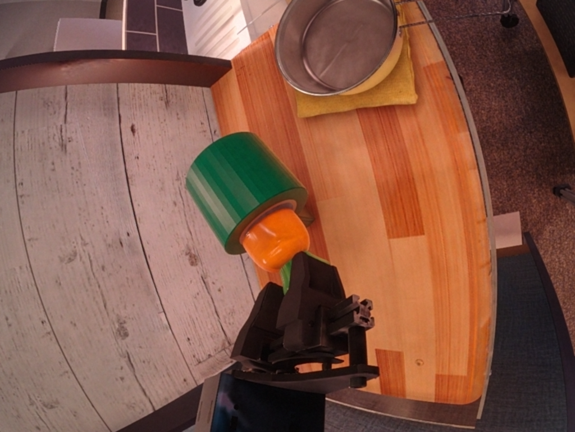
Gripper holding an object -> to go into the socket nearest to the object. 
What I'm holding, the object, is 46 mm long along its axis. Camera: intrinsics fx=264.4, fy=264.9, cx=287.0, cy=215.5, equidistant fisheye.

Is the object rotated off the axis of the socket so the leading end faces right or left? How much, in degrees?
Right, 1°
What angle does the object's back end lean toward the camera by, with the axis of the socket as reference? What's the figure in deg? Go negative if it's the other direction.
+3
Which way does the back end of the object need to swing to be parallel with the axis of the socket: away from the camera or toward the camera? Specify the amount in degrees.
Away, 3°
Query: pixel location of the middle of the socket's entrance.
(268, 223)
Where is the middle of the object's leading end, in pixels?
(267, 228)
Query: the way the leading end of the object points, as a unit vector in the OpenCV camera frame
[-0.58, -0.73, 0.35]
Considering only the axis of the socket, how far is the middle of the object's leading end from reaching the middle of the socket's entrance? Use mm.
3.1 mm
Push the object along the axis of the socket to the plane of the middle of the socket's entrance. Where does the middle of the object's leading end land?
(265, 225)
